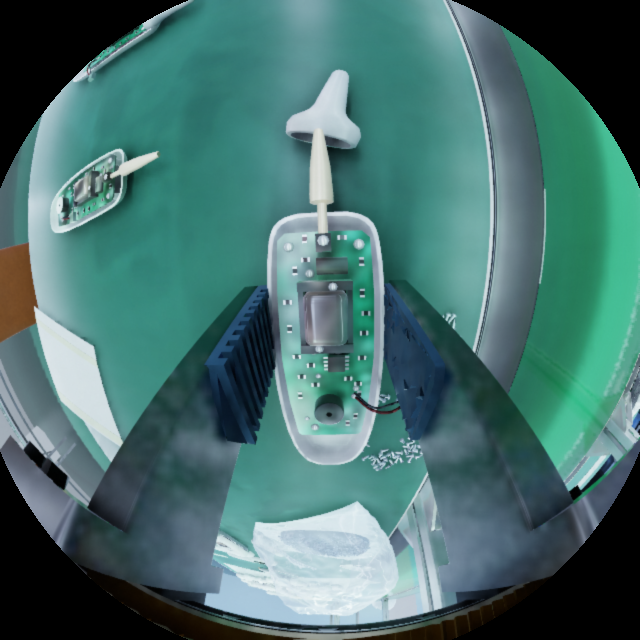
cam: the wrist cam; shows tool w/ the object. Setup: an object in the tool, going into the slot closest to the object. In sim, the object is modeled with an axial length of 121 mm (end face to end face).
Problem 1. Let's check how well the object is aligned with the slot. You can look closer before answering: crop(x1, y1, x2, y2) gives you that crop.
crop(200, 50, 380, 230)
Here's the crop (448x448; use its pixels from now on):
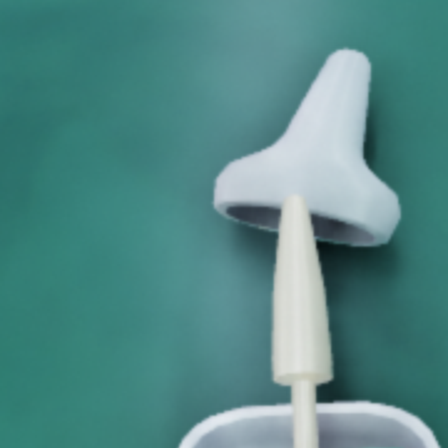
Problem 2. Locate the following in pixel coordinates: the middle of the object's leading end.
[294, 200]
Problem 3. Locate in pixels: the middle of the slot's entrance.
[299, 223]
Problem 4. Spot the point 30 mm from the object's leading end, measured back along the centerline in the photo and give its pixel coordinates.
[305, 424]
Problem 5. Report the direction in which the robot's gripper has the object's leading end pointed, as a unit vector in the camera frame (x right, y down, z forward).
[-0.04, -0.97, -0.23]
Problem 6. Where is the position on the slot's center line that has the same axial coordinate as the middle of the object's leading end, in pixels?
[295, 237]
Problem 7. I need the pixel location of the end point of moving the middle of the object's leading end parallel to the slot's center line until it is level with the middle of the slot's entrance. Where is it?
[299, 184]
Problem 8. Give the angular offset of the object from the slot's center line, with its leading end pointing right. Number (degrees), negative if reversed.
-15
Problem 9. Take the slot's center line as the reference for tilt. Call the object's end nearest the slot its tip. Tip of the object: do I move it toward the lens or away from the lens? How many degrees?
Toward the lens, 9°
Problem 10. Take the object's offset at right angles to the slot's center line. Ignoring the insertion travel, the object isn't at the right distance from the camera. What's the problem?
It's too close to the camera.
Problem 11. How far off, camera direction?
13.6 mm too close to the camera.
